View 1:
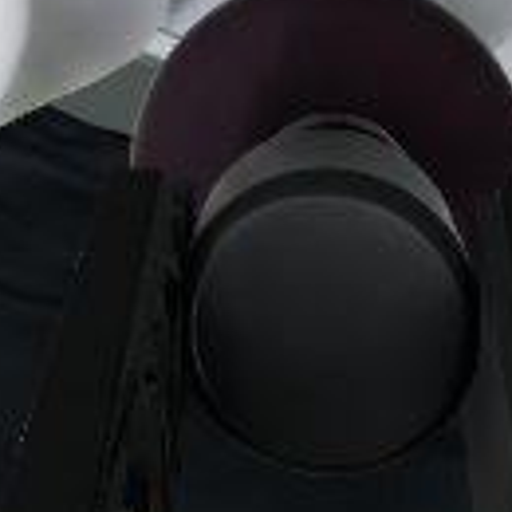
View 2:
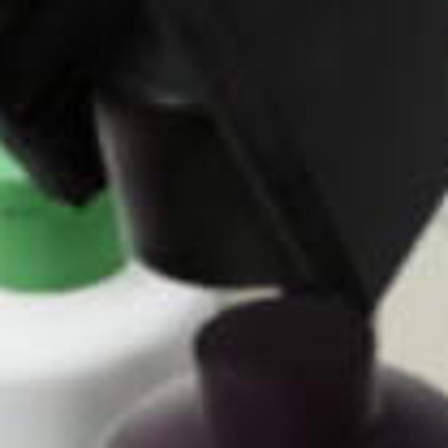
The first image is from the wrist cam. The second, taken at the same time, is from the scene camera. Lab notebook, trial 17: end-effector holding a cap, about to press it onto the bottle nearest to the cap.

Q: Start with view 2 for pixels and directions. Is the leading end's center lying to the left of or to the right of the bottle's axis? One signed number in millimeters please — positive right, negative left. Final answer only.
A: -2.2

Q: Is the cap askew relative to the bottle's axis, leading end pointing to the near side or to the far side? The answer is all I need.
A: Far side

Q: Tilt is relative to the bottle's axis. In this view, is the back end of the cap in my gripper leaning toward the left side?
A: Yes
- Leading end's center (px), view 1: (325, 259)
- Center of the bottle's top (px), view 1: (334, 213)
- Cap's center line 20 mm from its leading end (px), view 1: (326, 318)
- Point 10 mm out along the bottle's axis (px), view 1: (336, 230)
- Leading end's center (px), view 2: (258, 220)
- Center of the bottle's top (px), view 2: (285, 340)
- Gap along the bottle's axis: 18.9 mm
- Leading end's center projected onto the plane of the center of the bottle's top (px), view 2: (269, 342)
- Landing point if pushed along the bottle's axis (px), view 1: (323, 224)

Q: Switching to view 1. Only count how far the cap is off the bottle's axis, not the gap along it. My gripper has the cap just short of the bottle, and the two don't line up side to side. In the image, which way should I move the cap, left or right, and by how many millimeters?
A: Right, 1.6 mm
